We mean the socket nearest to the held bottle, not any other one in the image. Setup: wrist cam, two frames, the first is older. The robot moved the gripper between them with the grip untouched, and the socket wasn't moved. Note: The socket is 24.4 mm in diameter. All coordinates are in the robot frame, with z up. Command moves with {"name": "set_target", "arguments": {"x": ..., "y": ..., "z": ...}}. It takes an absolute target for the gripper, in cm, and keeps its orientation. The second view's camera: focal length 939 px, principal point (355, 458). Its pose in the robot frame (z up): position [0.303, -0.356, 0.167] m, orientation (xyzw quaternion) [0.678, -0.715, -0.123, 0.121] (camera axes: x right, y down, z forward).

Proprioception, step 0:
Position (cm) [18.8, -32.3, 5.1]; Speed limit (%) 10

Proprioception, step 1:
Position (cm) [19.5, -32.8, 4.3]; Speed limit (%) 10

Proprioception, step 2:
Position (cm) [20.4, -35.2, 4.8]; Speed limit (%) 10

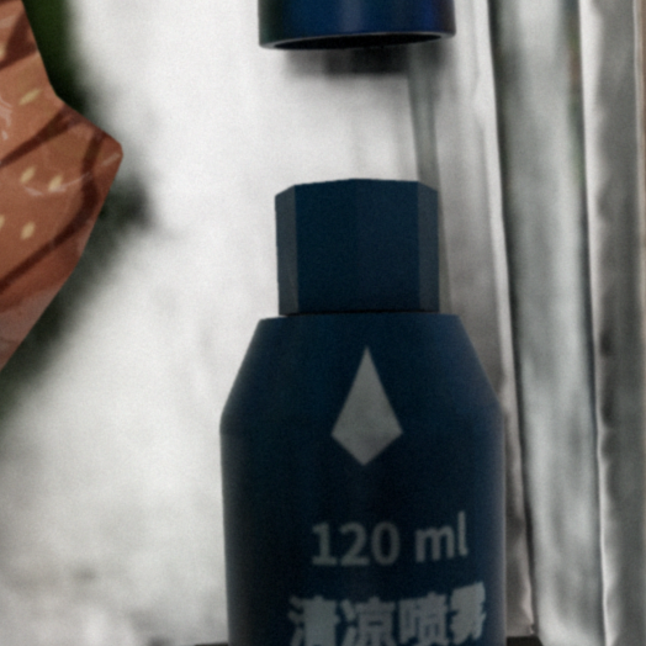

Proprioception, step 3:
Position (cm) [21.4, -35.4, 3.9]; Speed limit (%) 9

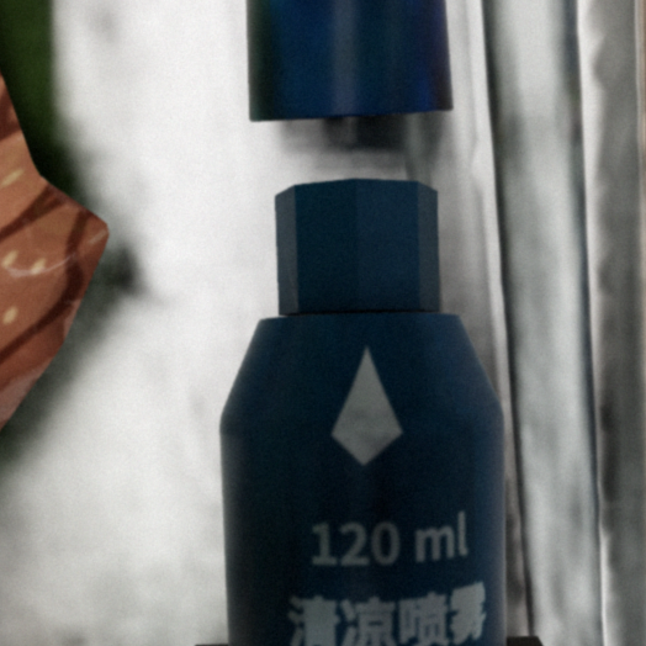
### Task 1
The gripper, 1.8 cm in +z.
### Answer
{"name": "set_target", "arguments": {"x": 21.4, "y": -35.4, "z": 5.7}}

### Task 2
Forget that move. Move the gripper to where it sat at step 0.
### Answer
{"name": "set_target", "arguments": {"x": 18.8, "y": -32.3, "z": 5.1}}

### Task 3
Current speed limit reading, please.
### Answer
9%
